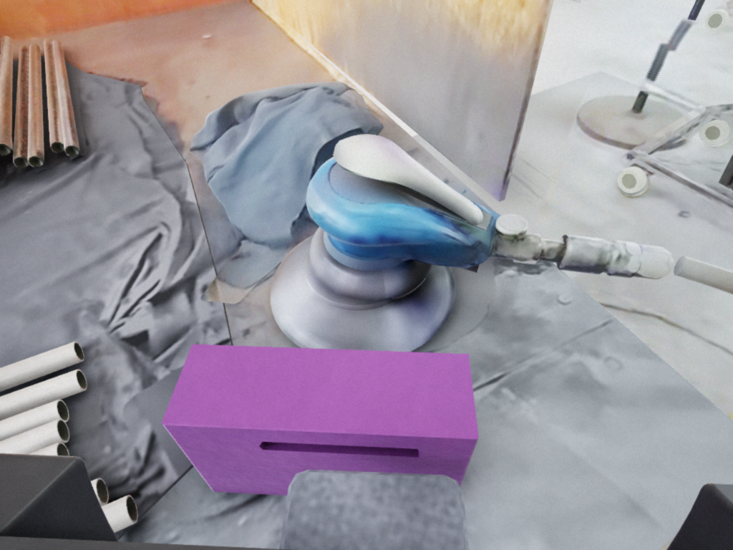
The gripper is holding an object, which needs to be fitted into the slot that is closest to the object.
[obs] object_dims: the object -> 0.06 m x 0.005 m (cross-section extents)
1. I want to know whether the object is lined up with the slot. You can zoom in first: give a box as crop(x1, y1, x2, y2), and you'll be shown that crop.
crop(160, 150, 560, 550)
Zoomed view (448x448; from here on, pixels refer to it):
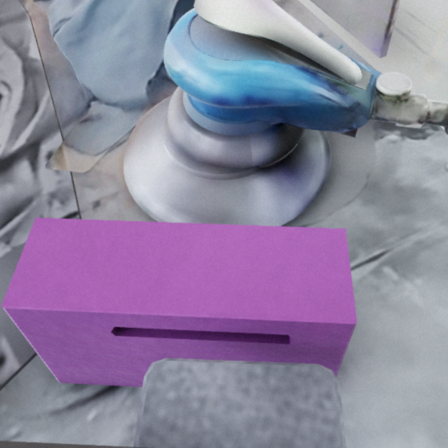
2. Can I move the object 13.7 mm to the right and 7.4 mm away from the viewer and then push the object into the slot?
Not yet. That move goes the wrong way. Shift the object 13.7 mm to the left and 7.4 mm away from the viewer. Then slide it straight in.
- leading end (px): [241, 360]
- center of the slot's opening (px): [201, 335]
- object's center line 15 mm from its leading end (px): [240, 412]
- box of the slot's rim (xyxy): [108, 326, 293, 344]
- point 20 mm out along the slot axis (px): [195, 398]
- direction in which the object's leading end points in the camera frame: [0.04, -0.70, 0.71]
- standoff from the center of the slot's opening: 10.2 mm
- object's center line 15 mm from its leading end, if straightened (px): [239, 412]
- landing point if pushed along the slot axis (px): [242, 329]
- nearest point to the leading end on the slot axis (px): [198, 366]
